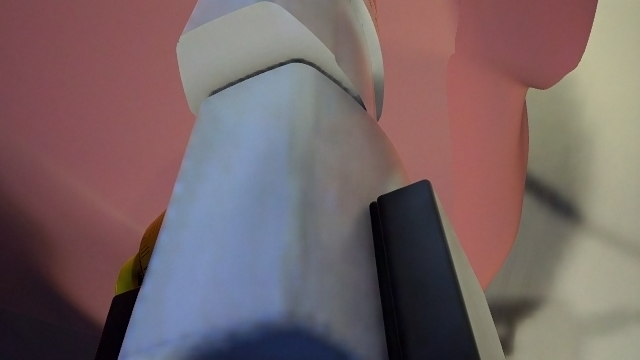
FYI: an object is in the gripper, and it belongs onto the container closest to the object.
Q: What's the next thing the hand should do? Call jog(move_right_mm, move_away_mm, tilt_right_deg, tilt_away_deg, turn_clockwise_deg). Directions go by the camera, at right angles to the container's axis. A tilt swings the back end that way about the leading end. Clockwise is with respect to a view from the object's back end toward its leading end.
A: jog(-5.6, -9.0, -2, 3, 0)
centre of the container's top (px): [286, 130]
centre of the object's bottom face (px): [315, 196]
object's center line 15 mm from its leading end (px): [315, 264]
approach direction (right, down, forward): [0.04, -0.65, 0.76]
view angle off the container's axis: 36.0°
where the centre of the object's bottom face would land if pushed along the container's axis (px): [316, 178]
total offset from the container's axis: 11 mm
